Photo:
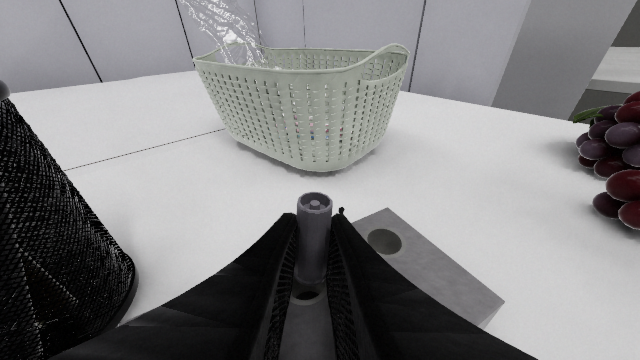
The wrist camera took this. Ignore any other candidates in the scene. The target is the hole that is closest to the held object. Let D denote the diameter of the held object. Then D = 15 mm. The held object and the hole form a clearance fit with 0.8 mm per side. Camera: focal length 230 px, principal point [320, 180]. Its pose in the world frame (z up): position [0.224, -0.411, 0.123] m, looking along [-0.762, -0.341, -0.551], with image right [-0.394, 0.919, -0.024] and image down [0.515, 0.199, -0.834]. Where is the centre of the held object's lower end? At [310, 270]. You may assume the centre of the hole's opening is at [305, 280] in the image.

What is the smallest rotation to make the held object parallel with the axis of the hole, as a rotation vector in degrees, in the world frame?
[3, 5, 0]
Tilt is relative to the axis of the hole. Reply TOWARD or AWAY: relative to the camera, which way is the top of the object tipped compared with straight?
AWAY
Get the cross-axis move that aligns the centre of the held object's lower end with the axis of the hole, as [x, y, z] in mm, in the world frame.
[3.8, -0.6, 0.0]
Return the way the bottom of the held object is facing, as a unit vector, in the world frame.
[0.09, -0.06, -0.99]
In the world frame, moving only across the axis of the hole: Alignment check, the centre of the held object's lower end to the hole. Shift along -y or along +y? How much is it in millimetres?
-y, 0.6 mm
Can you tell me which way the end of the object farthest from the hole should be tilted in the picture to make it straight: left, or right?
Left
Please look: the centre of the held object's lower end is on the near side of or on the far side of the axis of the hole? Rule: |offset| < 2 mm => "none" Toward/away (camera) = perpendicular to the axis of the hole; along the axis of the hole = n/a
Far side
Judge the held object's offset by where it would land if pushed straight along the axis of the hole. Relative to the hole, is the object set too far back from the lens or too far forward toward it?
Too far back from the lens, 3.0 mm.
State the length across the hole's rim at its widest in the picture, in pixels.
40 px
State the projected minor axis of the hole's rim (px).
36 px
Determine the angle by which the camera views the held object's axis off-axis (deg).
38°
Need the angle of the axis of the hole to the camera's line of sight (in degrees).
33°
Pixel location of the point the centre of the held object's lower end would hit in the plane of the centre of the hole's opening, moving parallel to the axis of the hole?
[310, 273]
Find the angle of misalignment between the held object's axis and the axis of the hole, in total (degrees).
6°
